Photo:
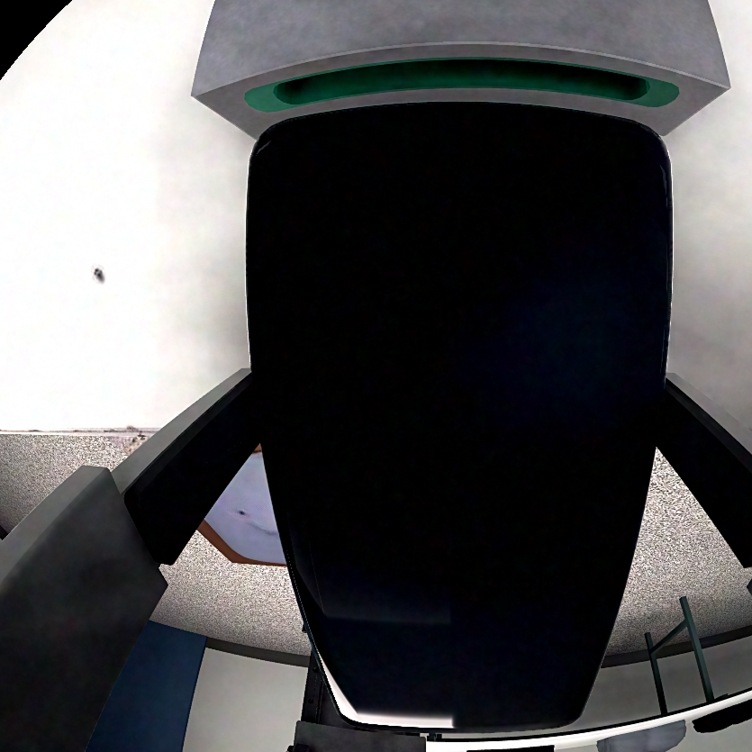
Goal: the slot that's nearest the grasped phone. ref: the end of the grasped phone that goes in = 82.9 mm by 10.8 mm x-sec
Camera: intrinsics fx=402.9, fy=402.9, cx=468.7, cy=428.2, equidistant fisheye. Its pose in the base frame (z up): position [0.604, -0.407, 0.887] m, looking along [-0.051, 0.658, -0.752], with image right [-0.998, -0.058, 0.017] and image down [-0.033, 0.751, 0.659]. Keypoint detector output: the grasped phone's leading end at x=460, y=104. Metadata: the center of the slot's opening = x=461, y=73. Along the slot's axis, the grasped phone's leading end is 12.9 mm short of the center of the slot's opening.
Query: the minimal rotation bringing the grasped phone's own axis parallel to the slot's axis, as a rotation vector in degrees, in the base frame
[1, 0, 1]

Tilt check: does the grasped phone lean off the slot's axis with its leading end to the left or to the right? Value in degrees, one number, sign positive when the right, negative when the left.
1

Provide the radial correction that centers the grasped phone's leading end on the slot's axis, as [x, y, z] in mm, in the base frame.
[-0.4, 3.1, -7.0]

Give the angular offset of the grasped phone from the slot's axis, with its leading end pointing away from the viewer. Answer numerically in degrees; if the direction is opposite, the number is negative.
-1

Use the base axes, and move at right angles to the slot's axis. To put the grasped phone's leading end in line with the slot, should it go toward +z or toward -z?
-z

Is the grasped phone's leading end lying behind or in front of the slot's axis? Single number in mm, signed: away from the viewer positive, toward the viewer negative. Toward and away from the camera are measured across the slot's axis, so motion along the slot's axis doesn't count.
-7.6

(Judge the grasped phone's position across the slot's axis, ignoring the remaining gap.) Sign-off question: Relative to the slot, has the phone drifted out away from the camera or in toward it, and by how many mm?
In toward the camera, 7.6 mm
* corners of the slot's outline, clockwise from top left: x=265, y=87, x=657, y=82, x=637, y=102, x=285, y=107
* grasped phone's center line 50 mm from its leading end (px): x=458, y=358
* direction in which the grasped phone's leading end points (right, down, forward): [0.01, -0.95, -0.31]
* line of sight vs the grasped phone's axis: 62°
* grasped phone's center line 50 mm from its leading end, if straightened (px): x=463, y=359
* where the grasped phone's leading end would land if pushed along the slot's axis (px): x=460, y=54
